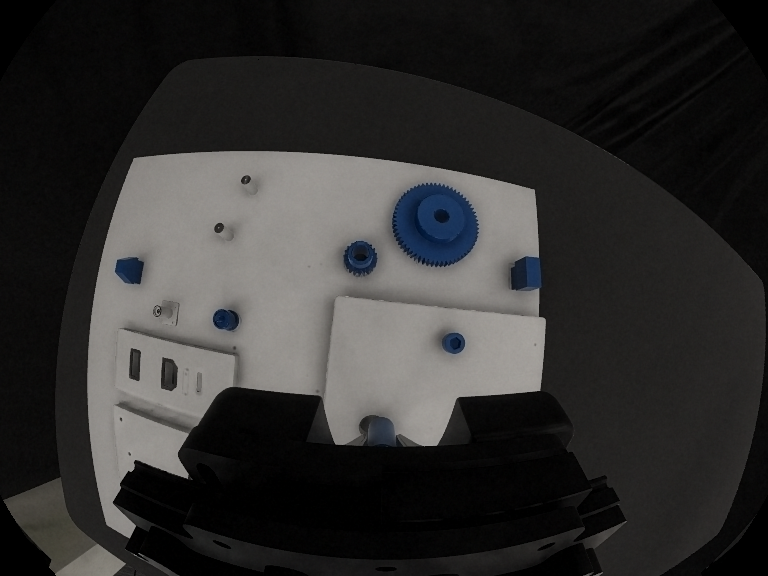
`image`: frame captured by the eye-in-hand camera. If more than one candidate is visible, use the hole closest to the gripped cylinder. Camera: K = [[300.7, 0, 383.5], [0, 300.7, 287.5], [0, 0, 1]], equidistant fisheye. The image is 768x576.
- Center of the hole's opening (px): (372, 427)
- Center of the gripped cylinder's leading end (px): (381, 428)
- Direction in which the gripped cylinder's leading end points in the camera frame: [-0.01, 0.16, 0.99]
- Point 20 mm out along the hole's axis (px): (373, 437)
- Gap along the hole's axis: 2.0 mm
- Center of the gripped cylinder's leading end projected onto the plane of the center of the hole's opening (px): (381, 427)
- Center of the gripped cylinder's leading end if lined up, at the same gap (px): (372, 428)

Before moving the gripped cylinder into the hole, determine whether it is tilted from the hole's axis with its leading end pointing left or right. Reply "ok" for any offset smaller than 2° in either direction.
Right

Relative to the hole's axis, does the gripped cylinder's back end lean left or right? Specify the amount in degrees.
3.9° left
